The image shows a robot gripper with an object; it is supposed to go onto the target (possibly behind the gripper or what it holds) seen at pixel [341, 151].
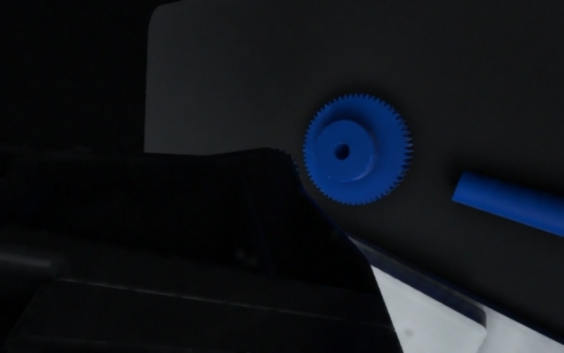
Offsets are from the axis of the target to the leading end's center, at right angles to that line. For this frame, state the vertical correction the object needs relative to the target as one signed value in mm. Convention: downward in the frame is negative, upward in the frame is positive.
+7 mm
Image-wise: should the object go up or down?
Up
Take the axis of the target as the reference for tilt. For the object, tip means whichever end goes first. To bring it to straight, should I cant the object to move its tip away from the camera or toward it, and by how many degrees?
Tip toward the camera, 7°
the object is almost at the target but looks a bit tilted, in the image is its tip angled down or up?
its tip is angled up.
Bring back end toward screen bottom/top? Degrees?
Toward screen top, 13°
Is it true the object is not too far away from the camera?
No
